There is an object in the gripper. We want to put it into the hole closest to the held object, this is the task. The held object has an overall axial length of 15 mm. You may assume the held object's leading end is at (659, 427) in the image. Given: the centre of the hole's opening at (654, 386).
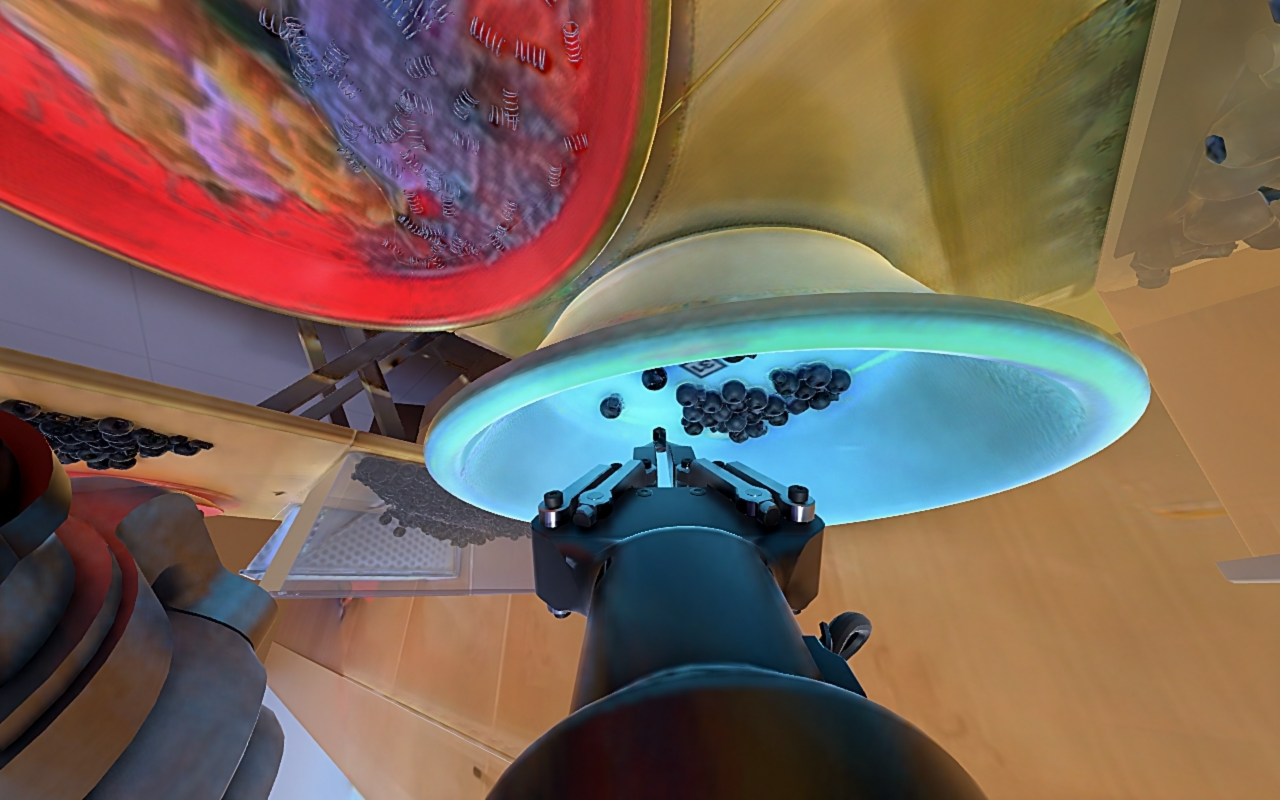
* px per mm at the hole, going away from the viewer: 0.7
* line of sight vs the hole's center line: 60°

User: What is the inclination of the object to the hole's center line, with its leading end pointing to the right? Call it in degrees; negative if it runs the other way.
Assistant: 0
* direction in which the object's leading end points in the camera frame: [-0.02, -0.85, 0.52]
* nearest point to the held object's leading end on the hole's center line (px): (656, 428)
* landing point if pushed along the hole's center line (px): (657, 385)

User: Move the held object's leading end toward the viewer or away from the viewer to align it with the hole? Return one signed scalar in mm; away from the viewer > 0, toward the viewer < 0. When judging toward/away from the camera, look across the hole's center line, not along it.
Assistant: 1.7
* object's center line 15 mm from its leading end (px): (660, 449)
